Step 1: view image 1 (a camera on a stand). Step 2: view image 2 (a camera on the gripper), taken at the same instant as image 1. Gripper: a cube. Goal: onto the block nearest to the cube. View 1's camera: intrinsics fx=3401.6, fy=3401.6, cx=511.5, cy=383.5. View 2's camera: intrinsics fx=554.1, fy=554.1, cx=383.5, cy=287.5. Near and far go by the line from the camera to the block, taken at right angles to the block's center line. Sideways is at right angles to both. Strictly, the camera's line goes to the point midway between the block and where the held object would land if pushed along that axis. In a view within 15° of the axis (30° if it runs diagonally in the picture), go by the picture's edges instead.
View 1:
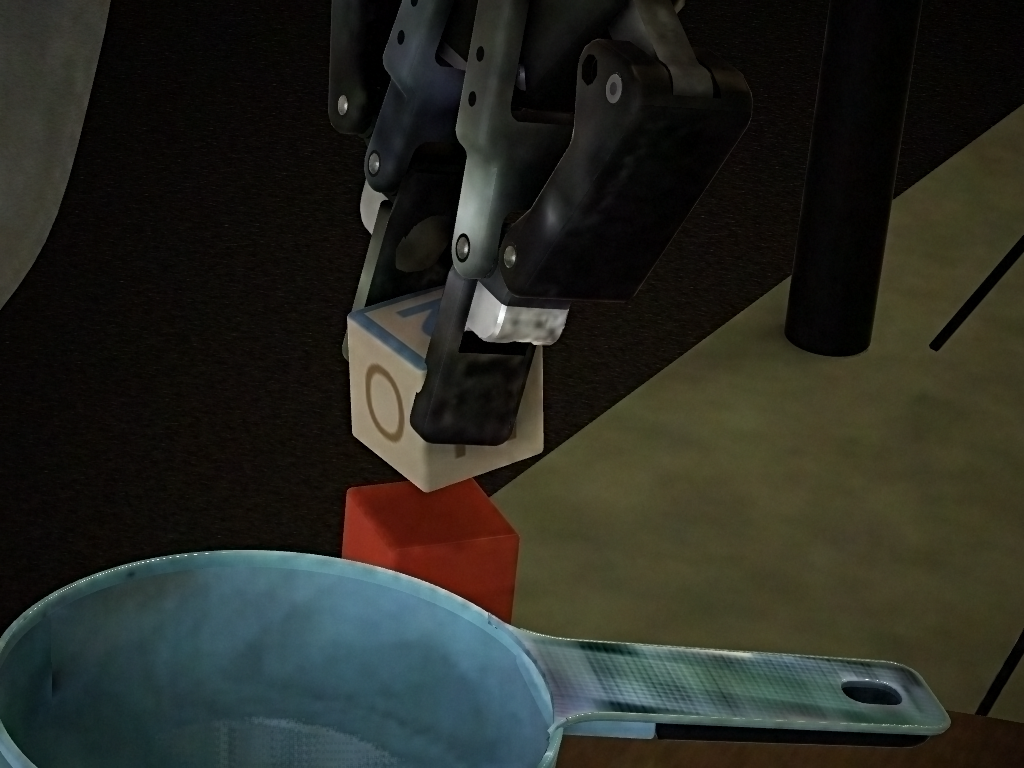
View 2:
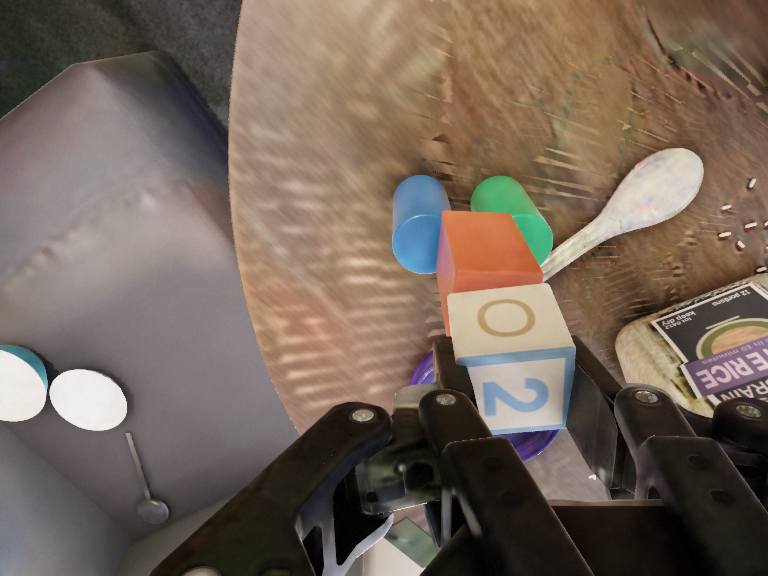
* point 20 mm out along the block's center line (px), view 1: (440, 428)
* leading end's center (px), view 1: (447, 445)
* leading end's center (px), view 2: (498, 326)
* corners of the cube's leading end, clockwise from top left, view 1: (349, 436), (468, 396), (546, 454), (425, 496)
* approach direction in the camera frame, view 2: [0.02, -0.46, 0.89]
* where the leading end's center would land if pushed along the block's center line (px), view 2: (491, 303)
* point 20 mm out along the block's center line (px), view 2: (504, 342)
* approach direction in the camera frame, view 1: [-0.09, 0.89, 0.44]

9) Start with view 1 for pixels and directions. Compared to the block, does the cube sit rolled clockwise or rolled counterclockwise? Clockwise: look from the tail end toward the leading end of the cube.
counterclockwise

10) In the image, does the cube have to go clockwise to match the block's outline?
Yes.
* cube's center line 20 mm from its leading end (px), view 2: (509, 369)
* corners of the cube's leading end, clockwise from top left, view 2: (446, 292), (549, 280), (547, 358), (453, 367)
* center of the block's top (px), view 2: (494, 310)

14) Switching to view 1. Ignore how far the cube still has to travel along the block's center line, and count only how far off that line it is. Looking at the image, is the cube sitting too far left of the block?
No

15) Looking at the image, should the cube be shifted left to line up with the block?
Yes
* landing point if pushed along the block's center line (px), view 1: (441, 506)
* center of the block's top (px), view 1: (433, 510)

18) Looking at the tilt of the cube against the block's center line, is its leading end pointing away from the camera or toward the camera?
away

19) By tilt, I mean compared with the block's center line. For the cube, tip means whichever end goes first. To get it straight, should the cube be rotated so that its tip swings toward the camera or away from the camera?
Toward the camera
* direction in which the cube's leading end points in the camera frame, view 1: [0.01, 0.87, 0.49]

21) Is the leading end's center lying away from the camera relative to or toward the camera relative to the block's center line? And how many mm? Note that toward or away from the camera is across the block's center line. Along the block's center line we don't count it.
away, 2.3 mm
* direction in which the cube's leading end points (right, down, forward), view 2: [0.02, -0.56, 0.83]
